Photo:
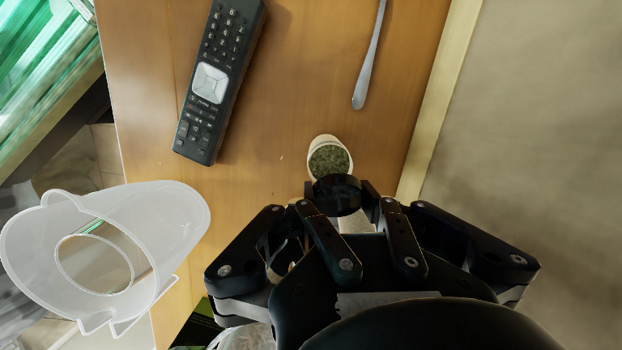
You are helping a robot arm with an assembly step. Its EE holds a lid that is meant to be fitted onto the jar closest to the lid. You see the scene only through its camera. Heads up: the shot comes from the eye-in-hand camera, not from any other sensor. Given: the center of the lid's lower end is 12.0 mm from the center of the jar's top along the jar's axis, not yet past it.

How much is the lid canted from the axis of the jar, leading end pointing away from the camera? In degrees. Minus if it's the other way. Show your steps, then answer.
If it were straight, the lid would be seen about 23° from end-on
It's seen about 50° from end-on
Its tail end leans 50 - 23 = 27° further from the camera, so its leading end points nearer to the camera
Answer: -27

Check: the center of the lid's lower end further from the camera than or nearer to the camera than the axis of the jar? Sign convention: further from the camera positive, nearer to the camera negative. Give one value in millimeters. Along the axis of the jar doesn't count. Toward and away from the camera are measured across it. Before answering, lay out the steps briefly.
Leading end at [336, 191], jar at [329, 165]
Gap along the axis ≈ 12.0 mm
Pushed straight on, it lands at [335, 186]
Its miss has a component of 22.2 px further from the camera
Scale that way ≈ 1.03 px/mm
Offset = 22.2 / 1.03 = 21.6 mm
Answer: 21.6

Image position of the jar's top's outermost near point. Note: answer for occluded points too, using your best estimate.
[324, 145]

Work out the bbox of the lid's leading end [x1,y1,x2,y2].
[310, 172, 362, 206]

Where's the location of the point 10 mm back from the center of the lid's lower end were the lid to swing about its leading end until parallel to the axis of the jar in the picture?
[337, 195]
